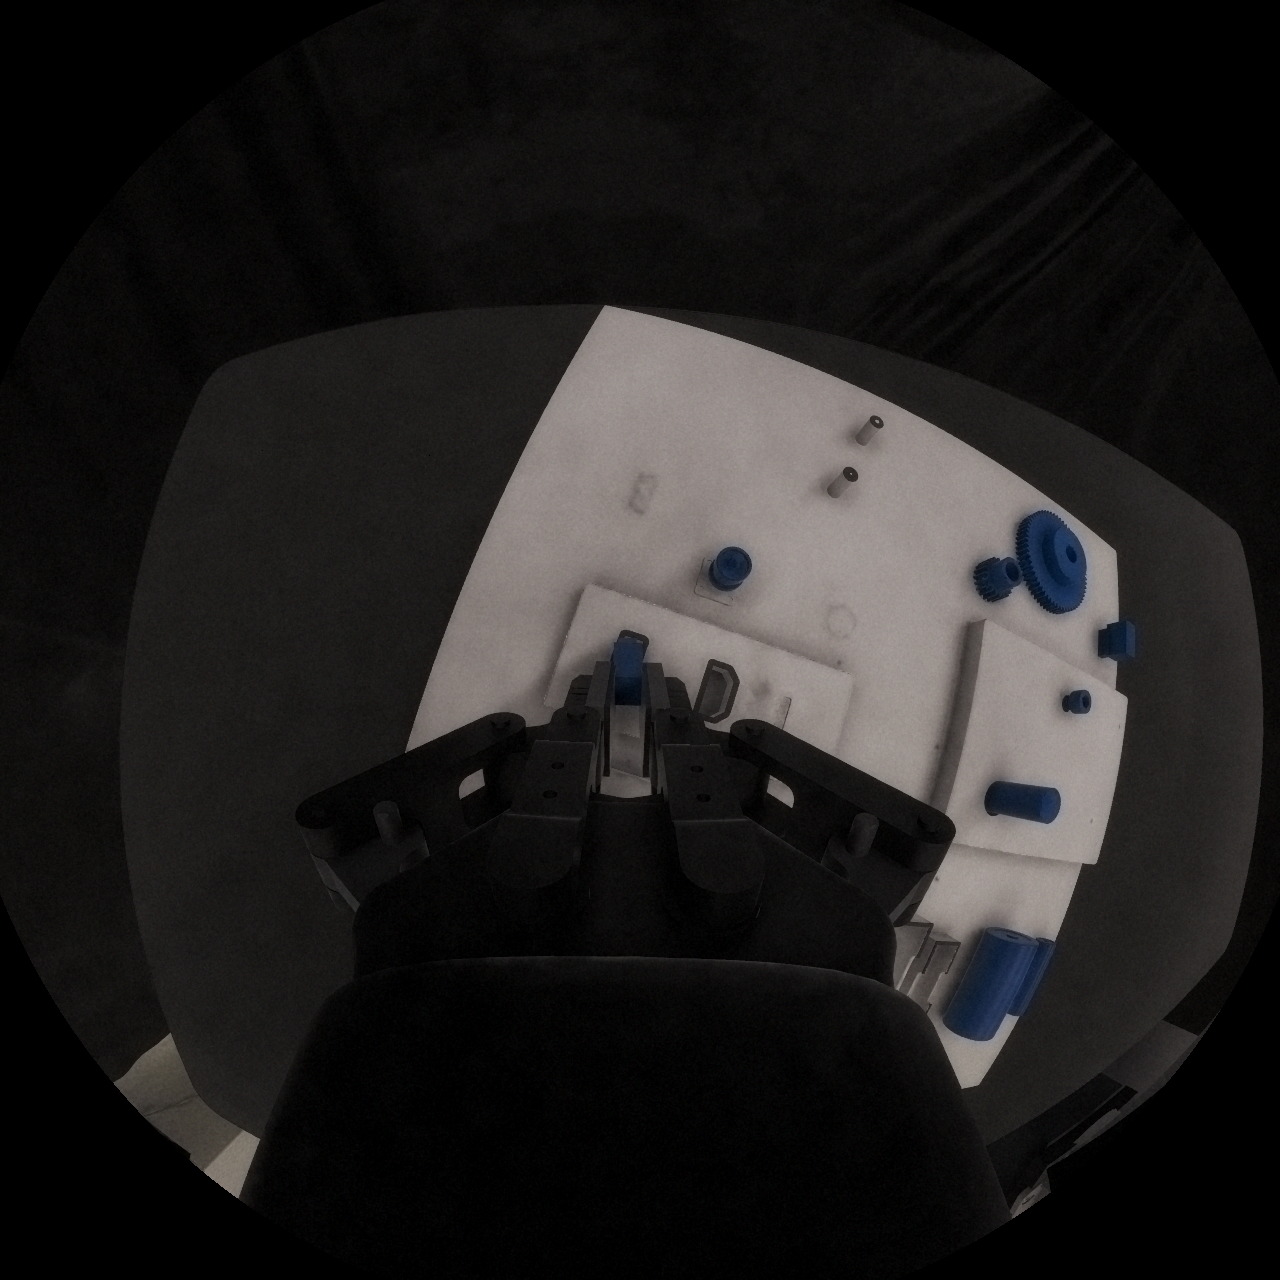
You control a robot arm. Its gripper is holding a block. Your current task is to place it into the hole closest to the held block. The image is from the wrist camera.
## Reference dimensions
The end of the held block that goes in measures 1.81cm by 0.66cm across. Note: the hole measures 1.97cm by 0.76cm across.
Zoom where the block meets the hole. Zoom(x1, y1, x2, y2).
zoom(570, 580, 690, 700)
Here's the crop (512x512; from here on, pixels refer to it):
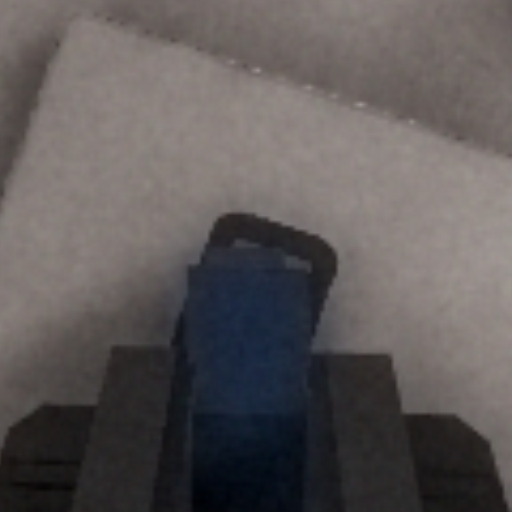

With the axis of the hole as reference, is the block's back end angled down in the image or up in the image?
Down

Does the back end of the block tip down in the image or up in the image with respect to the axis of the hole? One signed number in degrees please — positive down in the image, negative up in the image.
27.3

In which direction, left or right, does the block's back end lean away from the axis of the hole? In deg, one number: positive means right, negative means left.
-0.1

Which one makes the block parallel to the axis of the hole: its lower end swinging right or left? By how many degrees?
Left, 0.1 deg

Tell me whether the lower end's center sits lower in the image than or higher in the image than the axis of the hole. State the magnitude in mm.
Lower, 0.2 mm

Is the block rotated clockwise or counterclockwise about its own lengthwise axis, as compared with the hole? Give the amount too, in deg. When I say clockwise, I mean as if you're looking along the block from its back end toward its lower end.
Counterclockwise, 18.3 deg
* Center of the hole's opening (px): (239, 351)
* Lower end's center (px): (243, 345)
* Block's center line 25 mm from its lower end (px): (247, 463)
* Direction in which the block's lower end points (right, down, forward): [-0.04, -0.31, 0.95]
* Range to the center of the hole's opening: 18.1 cm

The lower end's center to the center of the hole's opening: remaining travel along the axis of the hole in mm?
Hard to tell from nearly end-on: about 0 to 19 mm. A look from the side would help.
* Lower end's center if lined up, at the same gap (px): (240, 343)
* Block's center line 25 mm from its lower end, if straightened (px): (249, 306)
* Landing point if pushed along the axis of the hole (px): (242, 353)
